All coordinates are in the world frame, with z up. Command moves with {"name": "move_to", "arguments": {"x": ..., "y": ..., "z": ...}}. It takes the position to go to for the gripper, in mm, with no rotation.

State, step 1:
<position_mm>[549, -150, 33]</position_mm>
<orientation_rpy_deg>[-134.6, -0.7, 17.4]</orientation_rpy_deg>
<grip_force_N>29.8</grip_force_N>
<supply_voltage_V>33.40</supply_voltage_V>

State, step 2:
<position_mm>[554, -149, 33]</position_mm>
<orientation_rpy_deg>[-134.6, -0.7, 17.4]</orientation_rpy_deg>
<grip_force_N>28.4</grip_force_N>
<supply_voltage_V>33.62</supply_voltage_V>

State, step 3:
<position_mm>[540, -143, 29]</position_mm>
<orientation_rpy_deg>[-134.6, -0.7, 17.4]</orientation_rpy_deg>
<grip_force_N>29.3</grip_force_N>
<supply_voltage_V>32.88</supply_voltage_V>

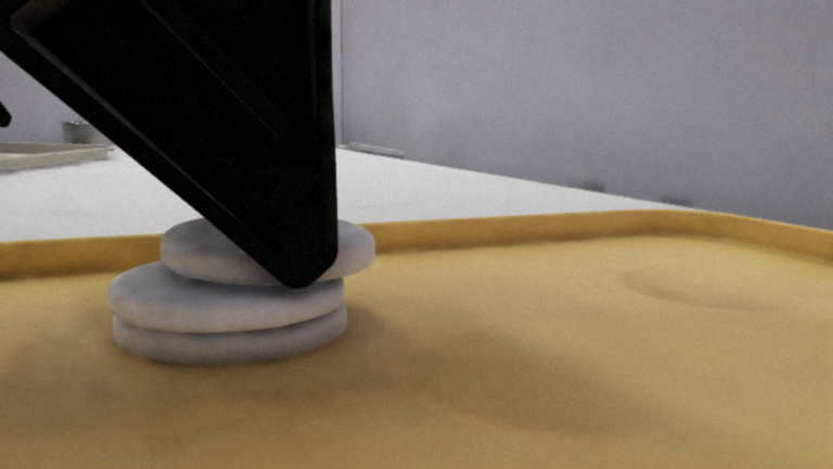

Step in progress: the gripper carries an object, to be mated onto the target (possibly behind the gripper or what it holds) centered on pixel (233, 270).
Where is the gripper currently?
[540, -143, 29]

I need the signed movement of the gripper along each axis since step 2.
[-14, 6, -4]

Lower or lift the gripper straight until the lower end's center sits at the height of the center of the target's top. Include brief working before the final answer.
Now at [540, -143, 29]
Move by [0, 0, -1]
x: 540 + 0 = 540
y: -143 + 0 = -143
z: 29 - 1 = 28
So: {"name": "move_to", "arguments": {"x": 540, "y": -143, "z": 28}}
